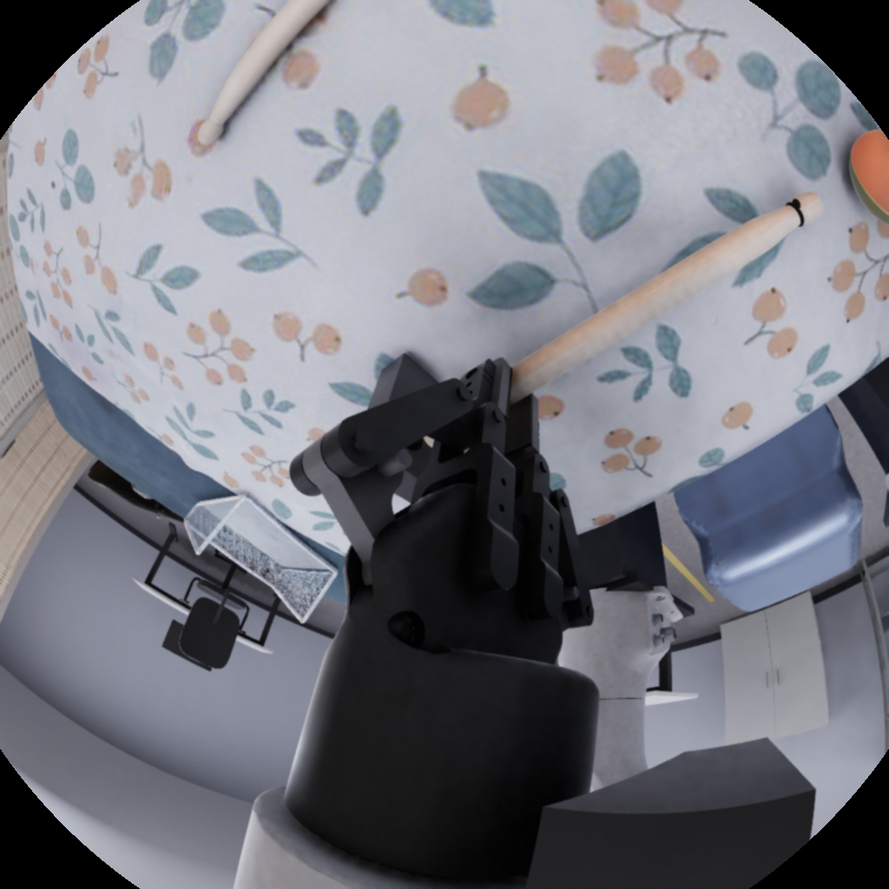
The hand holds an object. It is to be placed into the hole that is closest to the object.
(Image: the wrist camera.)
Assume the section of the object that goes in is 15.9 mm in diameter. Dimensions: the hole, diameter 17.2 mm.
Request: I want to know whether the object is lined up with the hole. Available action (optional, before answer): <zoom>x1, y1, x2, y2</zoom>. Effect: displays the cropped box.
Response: <zoom>370, 400, 470, 500</zoom>
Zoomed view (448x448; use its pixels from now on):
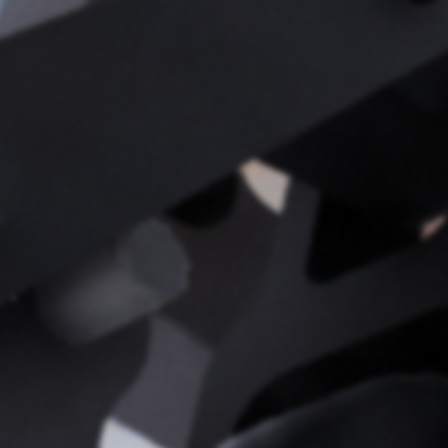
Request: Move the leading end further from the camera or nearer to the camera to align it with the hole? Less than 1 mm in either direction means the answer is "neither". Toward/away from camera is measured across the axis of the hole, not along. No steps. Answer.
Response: nearer
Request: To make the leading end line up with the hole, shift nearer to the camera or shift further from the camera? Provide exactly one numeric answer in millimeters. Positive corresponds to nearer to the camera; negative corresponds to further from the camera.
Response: 4
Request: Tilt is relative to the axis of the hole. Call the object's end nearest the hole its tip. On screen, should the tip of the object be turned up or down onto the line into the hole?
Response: up
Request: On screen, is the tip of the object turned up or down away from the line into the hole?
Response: down
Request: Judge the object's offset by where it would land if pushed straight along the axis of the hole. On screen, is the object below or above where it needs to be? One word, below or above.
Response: below
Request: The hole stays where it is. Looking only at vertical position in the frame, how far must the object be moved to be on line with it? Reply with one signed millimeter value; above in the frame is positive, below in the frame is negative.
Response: +6 mm
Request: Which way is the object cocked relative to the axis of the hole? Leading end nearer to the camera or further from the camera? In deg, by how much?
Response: nearer, 6 deg
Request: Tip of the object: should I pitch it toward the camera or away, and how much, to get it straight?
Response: Away, 6°
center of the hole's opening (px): (184, 159)
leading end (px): (262, 172)
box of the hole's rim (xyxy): [128, 92, 237, 229]
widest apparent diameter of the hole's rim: 148 px
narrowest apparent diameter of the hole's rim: 94 px
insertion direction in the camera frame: [-0.73, 0.36, 0.59]
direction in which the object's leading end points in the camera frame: [-0.74, 0.45, 0.49]
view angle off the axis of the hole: 50 deg
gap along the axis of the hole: 6 mm
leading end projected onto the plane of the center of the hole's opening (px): (228, 190)
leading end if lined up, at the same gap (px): (218, 140)
